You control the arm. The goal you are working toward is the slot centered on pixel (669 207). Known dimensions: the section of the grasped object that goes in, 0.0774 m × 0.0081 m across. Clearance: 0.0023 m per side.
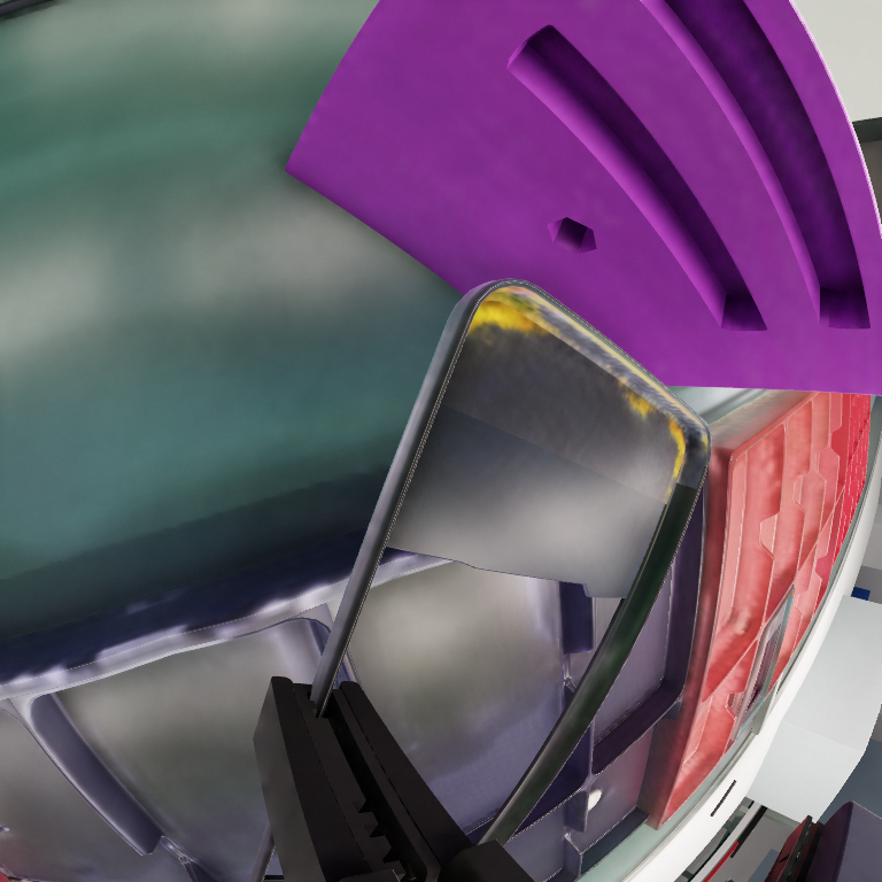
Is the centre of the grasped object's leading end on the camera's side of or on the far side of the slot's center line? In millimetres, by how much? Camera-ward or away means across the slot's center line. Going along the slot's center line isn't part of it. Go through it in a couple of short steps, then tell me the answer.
Leading end at (629, 364), slot at (669, 207)
Gap along the axis ≈ 28.3 mm
Pushed straight in, it lands at (660, 257)
Its miss has a component of 50.7 px away from the camera
Scale that way ≈ 3.18 px/mm
Offset = 50.7 / 3.18 = 15.9 mm
So: Far side, 15.9 mm

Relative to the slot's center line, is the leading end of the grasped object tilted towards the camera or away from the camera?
Towards

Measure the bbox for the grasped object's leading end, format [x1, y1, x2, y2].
[499, 270, 709, 422]

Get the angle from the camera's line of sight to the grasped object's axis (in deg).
73°

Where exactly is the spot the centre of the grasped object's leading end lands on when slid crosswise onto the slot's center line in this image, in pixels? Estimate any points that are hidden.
(639, 321)

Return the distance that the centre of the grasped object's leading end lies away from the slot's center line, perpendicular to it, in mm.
15.9 mm
